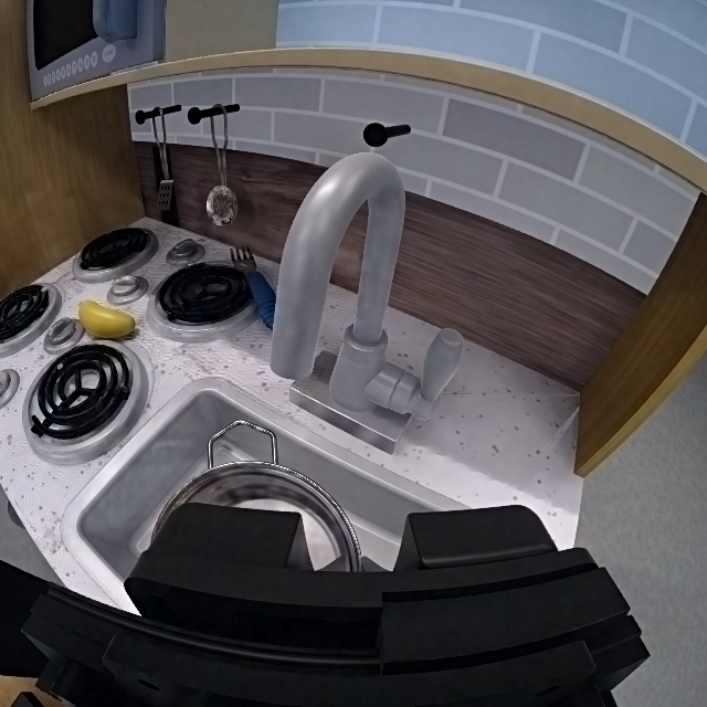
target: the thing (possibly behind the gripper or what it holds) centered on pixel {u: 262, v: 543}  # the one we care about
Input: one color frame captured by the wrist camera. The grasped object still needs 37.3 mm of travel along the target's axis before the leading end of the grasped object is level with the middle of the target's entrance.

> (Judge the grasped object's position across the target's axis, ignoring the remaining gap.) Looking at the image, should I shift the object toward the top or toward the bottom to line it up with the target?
Shift it toward the top of the image.
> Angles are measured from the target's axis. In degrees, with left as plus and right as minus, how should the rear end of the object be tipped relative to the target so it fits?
-6°
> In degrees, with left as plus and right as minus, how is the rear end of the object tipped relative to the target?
+6°
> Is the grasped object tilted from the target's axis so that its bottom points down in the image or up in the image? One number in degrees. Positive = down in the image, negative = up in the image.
-12
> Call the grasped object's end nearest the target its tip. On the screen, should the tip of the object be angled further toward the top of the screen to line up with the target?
No
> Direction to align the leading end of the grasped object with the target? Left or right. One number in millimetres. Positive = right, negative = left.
-7.5
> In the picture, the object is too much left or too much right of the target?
Too much right
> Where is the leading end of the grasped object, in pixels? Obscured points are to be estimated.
(264,566)
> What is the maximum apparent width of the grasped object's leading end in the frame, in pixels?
156
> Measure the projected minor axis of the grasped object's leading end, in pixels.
147
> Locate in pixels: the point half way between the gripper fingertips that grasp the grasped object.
(352,563)
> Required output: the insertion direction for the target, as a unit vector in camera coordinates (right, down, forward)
[-0.10, 0.70, 0.70]
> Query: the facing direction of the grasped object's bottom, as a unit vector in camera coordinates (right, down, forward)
[0.01, 0.55, 0.84]
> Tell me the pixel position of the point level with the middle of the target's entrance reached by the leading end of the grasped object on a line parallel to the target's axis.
(271,577)
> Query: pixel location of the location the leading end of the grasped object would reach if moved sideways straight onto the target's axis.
(254,526)
